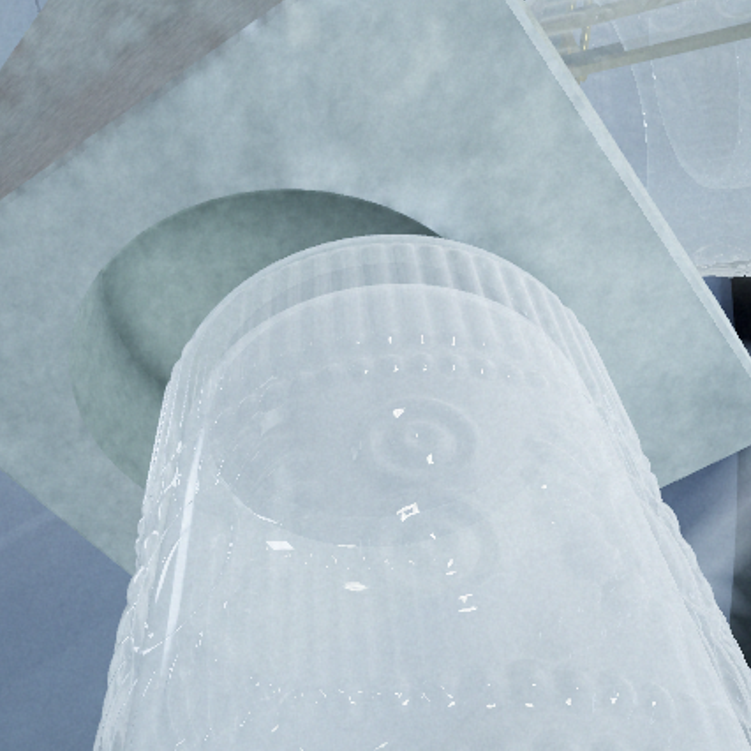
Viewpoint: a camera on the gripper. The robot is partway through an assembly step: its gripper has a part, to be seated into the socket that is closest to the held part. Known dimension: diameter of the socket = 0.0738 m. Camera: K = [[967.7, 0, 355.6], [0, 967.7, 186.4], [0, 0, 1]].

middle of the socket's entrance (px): (292, 380)
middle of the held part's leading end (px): (382, 398)
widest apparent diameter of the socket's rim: 442 px
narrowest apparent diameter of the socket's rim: 342 px
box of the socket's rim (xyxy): [69, 190, 511, 533]
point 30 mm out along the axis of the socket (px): (285, 521)
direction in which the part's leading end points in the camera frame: [-0.06, -0.52, 0.85]
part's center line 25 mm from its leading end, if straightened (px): (391, 514)
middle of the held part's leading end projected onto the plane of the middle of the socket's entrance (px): (382, 391)
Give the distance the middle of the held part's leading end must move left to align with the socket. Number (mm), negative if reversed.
15.1
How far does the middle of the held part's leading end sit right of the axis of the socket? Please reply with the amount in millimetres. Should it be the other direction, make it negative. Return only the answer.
15.1
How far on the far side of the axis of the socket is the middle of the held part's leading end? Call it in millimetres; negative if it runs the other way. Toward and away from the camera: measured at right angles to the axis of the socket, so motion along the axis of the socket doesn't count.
2.7
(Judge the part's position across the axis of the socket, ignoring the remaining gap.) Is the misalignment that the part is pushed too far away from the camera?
Yes
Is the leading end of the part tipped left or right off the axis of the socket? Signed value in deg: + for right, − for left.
-2
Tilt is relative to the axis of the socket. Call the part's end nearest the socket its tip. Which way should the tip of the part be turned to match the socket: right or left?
Right
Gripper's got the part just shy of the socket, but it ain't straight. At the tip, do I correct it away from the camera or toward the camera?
Away
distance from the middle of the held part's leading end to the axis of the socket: 15.4 mm
